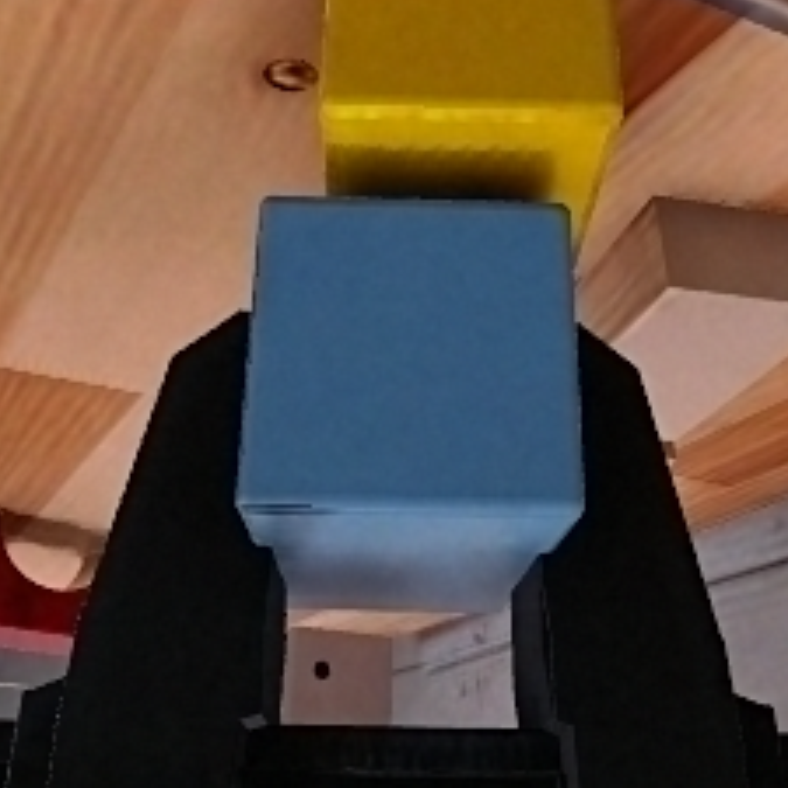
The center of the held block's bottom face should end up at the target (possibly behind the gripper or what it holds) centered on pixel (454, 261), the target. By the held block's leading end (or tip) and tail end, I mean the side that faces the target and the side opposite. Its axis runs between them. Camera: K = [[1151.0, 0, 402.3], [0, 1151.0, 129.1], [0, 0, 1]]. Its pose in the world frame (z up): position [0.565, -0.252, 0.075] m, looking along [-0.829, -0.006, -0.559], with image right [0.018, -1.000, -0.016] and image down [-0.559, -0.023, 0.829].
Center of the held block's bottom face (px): (405, 311)
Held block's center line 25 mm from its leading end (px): (402, 537)
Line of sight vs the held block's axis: 69°
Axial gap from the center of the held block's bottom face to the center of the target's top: 3.8 mm
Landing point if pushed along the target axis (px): (406, 281)
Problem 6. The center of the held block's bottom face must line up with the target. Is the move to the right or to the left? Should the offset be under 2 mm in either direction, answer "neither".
Right
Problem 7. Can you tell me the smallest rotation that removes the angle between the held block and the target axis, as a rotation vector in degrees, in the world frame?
[0, 4, 0]
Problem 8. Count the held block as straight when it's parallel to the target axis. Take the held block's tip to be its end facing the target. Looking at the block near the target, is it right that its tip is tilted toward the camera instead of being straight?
Yes
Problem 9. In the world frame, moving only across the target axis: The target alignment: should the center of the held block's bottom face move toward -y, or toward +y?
-y
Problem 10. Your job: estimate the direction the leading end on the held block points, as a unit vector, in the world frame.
[0.07, 0.00, -1.00]
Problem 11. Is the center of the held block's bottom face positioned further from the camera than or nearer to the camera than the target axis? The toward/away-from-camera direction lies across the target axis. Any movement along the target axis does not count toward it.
Further
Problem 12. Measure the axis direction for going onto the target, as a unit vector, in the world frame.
[0.00, 0.00, -1.00]
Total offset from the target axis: 7.5 mm
